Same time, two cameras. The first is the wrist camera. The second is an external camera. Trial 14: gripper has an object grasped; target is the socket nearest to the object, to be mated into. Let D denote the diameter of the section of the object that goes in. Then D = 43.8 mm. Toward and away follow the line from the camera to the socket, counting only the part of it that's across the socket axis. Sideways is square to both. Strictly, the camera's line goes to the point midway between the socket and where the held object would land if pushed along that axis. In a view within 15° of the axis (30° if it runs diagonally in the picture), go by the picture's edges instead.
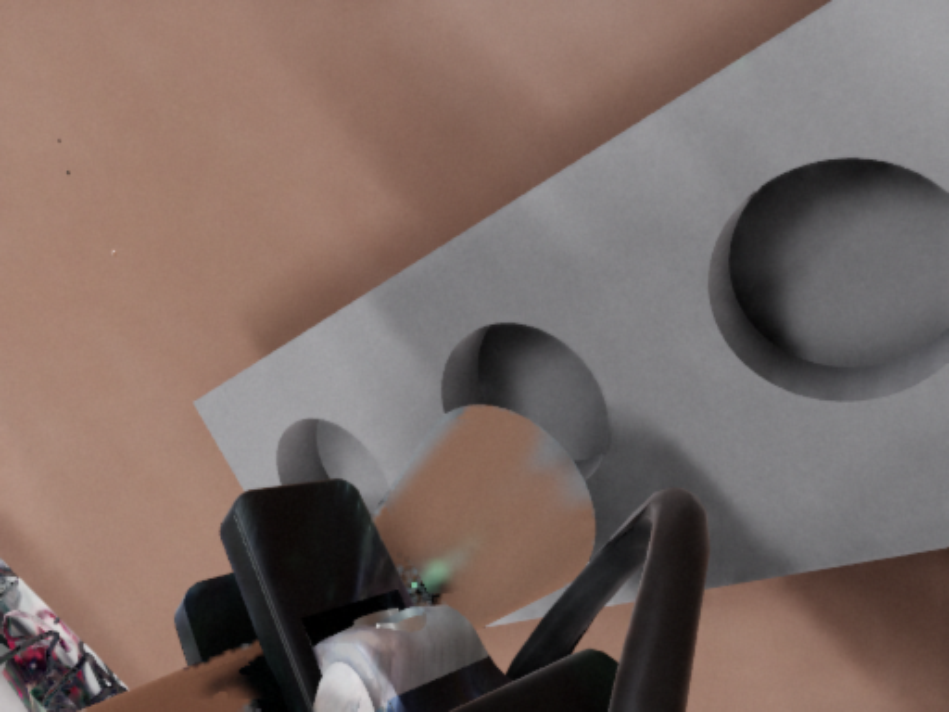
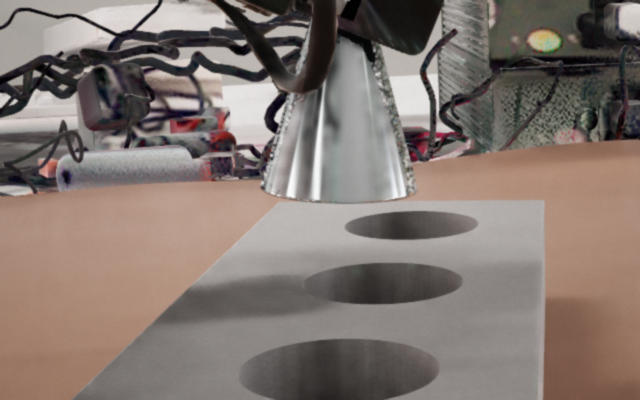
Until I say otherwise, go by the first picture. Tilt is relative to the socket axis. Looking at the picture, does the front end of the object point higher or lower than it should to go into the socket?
lower

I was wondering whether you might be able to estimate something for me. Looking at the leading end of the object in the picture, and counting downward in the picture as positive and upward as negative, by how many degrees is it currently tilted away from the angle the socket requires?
+3°

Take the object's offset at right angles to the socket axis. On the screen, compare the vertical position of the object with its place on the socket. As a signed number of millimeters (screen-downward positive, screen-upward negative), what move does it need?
-11.4 mm

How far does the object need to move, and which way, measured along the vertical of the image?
11.4 mm toward the top

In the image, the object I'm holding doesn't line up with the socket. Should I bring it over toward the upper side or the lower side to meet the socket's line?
upper
